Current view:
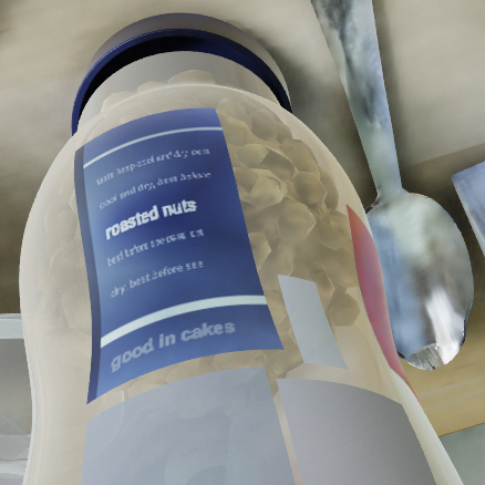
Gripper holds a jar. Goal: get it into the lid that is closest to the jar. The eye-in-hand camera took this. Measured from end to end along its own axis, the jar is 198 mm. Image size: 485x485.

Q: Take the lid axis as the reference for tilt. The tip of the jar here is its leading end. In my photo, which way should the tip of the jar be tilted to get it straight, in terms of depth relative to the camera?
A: Away from the camera
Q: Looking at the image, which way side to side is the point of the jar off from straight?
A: Left
